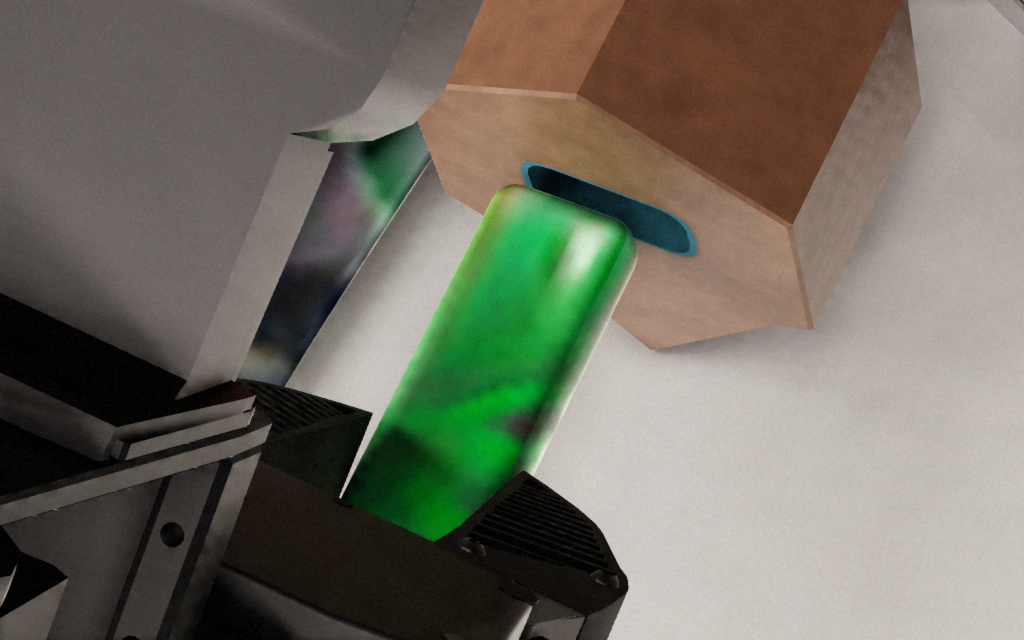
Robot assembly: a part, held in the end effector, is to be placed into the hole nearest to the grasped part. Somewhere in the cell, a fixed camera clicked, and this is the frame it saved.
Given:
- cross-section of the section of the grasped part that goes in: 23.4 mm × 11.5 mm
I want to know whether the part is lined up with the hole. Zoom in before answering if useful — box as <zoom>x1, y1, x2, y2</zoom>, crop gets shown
<zoom>270, 30, 880, 640</zoom>
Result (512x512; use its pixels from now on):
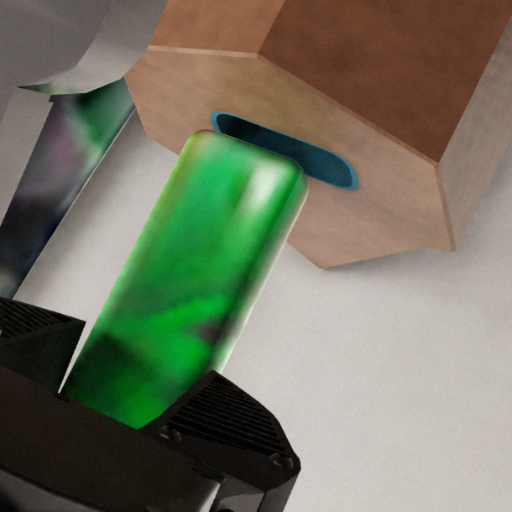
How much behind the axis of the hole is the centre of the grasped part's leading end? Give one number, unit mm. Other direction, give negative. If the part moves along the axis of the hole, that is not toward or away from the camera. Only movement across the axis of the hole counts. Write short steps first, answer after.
Leading end at (256, 150), hole at (284, 150)
Gap along the axis ≈ 1.9 mm
Pushed straight in, it lands at (260, 141)
Its miss has a component of 2.7 px away from the viewer
Scale that way ≈ 1.96 px/mm
Offset = 2.7 / 1.96 = 1.4 mm
So: 1.4
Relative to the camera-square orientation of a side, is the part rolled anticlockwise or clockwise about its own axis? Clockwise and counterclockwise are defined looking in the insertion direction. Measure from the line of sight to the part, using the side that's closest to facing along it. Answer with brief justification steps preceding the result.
Across its leading end, its midline runs from (202, 131) to (309, 170)
Square to the camera, that would run from (202, 123) to (309, 178)
So it's rolled about 21° anticlockwise
So: anticlockwise
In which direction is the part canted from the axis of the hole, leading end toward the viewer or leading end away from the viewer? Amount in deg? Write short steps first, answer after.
If it were straight, the part would be seen about 70° from end-on
It's seen about 70° from end-on
Its back end leans 70 - 70 = 0°
So: 0 degrees
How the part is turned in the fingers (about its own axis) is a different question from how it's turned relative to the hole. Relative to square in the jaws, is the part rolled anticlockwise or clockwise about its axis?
anticlockwise
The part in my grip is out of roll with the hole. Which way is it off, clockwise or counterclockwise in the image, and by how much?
Counterclockwise, by 2°.
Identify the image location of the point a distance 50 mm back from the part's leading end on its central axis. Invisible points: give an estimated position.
(129, 396)
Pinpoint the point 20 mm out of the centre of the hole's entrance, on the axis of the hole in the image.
(235, 247)
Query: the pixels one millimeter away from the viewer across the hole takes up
2.0
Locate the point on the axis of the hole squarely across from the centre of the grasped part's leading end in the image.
(279, 160)
